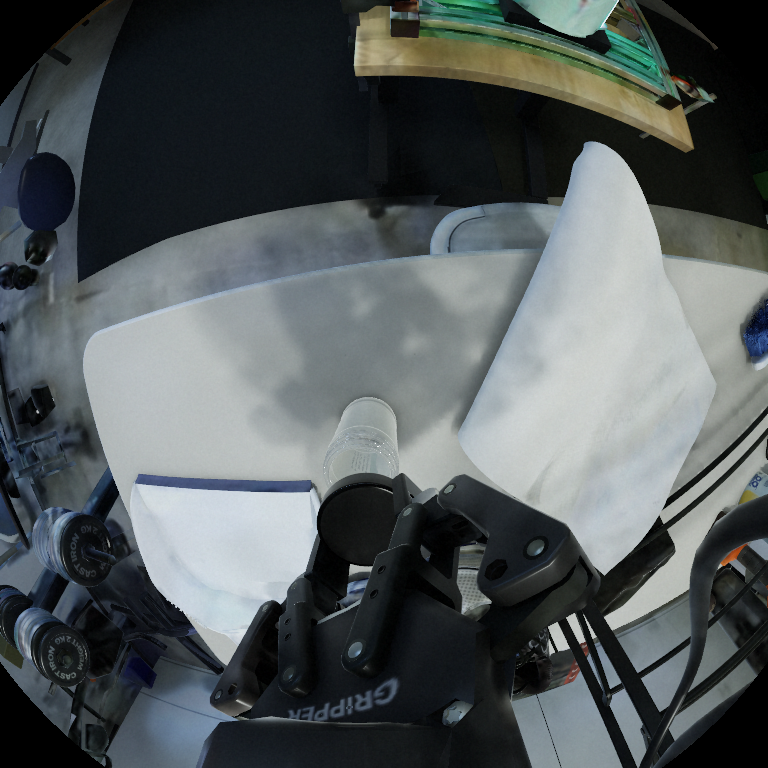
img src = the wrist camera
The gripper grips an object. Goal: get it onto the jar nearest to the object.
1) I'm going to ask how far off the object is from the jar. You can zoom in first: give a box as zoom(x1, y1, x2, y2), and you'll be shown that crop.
zoom(320, 390, 510, 580)
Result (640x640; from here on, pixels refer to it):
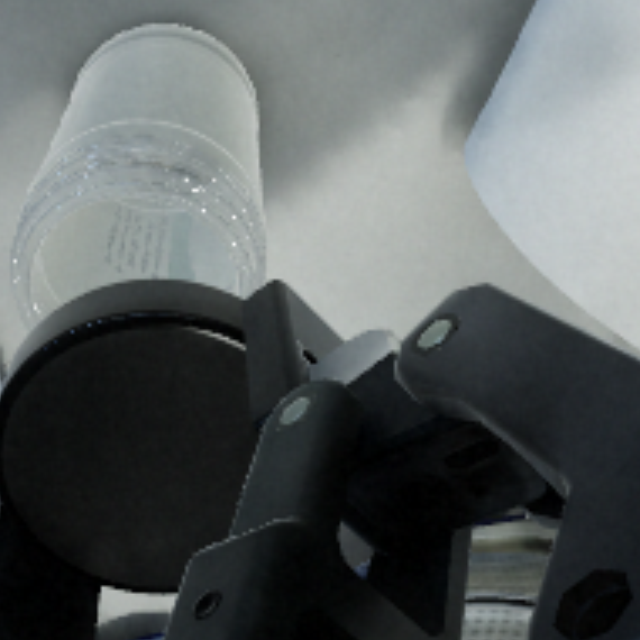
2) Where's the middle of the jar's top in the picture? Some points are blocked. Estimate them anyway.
(133, 296)
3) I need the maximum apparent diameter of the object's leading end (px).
321
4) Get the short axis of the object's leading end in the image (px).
272
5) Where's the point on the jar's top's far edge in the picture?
(121, 397)
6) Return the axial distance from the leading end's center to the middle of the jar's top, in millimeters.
27.7
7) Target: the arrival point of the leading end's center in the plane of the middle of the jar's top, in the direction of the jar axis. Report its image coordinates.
(168, 335)
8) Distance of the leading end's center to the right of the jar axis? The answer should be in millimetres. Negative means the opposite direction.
7.0
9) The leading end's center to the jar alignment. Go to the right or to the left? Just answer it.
Left
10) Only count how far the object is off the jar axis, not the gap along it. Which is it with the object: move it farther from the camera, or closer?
Move it closer to the camera, 6.9 mm.
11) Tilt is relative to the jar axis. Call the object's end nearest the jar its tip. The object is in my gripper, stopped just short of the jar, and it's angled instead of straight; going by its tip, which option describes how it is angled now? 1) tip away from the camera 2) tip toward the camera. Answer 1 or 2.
1
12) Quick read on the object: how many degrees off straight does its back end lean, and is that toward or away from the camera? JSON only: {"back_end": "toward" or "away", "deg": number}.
{"back_end": "toward", "deg": 5.7}
